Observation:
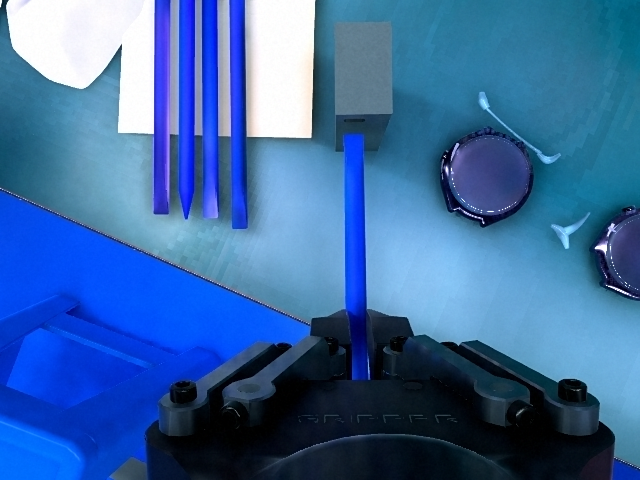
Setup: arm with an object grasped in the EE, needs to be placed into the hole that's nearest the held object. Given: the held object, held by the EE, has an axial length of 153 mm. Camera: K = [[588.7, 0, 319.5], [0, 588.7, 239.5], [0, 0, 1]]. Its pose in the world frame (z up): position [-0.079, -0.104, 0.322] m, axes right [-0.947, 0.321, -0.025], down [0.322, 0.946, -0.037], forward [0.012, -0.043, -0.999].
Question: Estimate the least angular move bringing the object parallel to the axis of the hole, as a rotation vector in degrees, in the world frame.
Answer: [-13, 4, 0]

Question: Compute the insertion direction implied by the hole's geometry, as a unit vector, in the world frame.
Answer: [-0.31, -0.95, 0.00]

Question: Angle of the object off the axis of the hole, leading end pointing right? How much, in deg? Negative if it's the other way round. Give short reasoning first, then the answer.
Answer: Leading end at [353, 134]
50 mm back along its center line: [355, 248]
If it were straight, that would be at [354, 252]
The difference has a component of 0.4 px right
At about 2.44 px/mm, that's 0.4 / 2.44 = 0.2 mm
Its tail end leans asin(0.2 / 50) = 0° that way
Answer: 0

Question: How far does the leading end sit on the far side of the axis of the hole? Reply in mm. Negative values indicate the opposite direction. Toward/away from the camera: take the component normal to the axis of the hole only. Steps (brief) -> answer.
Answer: Leading end at [353, 134], hole at [354, 120]
Gap along the axis ≈ 5.5 mm
Pushed straight in, it lands at [353, 121]
Its miss has a component of 1.1 px to the far side
Scale that way ≈ 0.56 px/mm
Offset = 1.1 / 0.56 = 2.0 mm
Answer: 2.0

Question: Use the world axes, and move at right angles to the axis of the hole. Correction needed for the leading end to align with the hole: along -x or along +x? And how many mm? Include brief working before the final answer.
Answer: Move right ≈ 0.4 mm, along [-0.95, 0.31, 0.04]
Move to the far side ≈ -1.9 mm, along [-0.03, 0.01, -1.00]
x: 0.4 × -0.95 + -1.9 × -0.03 = -0.3 mm
Answer: 0.3 mm -x

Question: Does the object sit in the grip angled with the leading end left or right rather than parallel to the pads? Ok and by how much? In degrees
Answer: 0°

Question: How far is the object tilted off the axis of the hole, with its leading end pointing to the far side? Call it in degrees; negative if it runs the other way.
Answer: 13

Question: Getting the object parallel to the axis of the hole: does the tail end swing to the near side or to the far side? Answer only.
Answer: far side
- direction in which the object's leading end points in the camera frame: [0.00, -0.96, 0.27]
